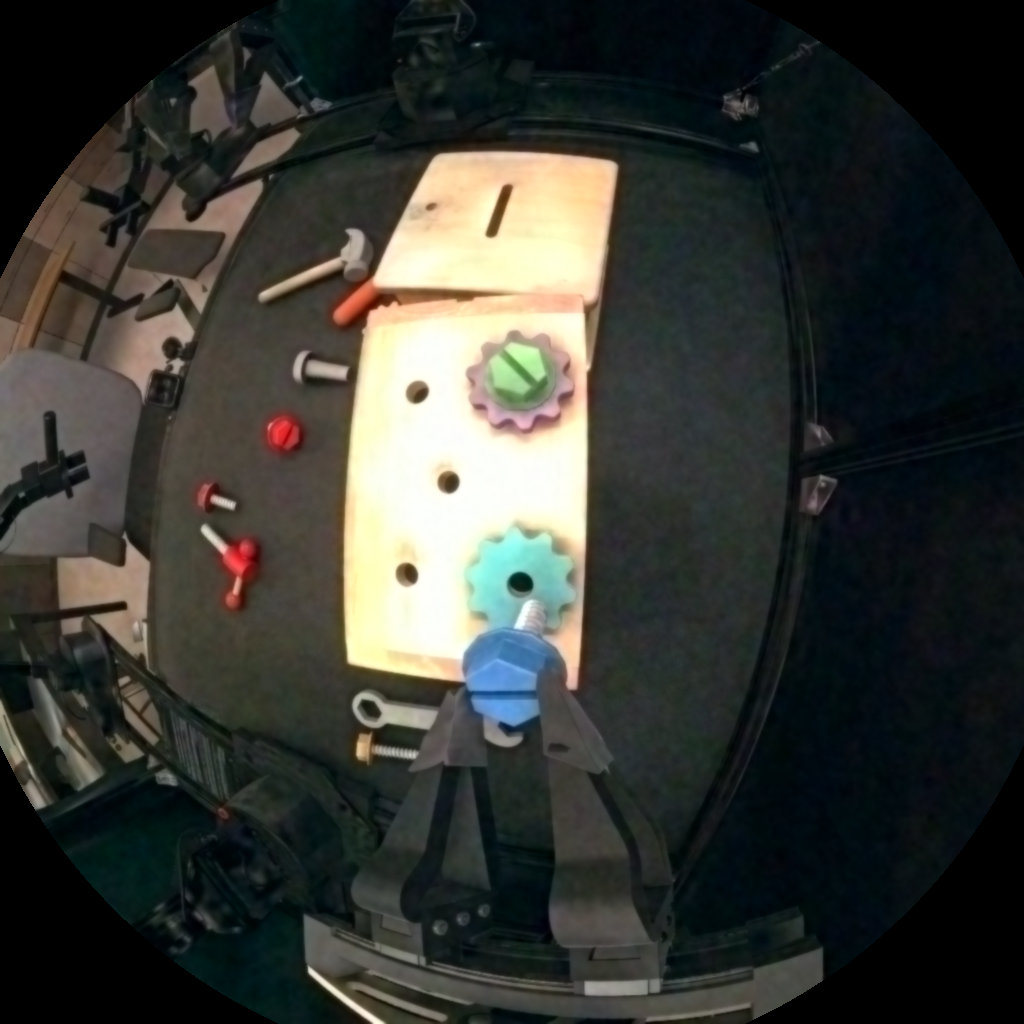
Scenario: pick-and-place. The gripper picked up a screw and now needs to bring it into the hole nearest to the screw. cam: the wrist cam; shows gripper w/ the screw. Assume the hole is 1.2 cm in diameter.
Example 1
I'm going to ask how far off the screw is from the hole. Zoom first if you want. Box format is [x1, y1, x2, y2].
[440, 540, 590, 690]
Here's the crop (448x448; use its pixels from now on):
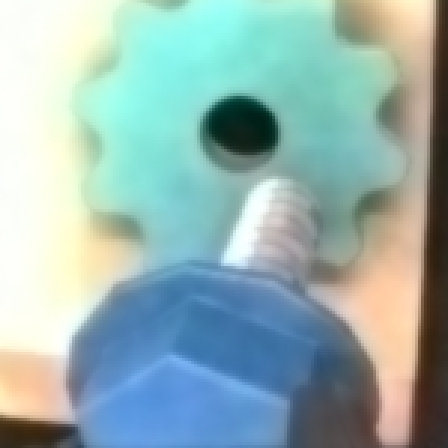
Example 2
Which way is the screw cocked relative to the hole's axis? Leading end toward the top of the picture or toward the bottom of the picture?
up
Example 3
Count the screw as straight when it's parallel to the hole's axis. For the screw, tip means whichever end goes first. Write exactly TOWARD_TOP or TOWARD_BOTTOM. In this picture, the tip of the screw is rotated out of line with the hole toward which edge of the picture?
TOWARD_TOP
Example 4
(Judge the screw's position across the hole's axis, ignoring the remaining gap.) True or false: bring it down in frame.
False
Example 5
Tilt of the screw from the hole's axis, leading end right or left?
right
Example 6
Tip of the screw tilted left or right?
Right
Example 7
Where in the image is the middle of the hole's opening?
[239, 134]
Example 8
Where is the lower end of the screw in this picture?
[282, 208]
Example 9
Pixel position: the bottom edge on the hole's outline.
[239, 173]
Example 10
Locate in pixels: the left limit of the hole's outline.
[199, 134]
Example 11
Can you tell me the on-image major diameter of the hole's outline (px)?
79
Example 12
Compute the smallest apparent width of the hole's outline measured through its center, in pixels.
76
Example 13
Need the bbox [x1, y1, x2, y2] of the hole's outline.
[200, 95, 278, 173]
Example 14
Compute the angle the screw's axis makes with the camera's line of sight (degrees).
29
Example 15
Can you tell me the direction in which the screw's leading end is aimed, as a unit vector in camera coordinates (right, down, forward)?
[0.21, -0.22, 0.95]
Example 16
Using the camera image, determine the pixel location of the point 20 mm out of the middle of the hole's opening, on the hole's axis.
[224, 156]
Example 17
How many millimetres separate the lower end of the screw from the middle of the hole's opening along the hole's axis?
Hard to tell from nearly end-on: roughly 0 to 15 mm. A look from the side would help.
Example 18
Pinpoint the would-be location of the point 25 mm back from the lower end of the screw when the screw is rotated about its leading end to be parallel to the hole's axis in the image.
[268, 250]
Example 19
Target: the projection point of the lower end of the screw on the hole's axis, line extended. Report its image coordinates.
[232, 143]
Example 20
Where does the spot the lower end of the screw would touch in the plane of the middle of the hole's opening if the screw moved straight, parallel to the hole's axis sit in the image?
[285, 196]
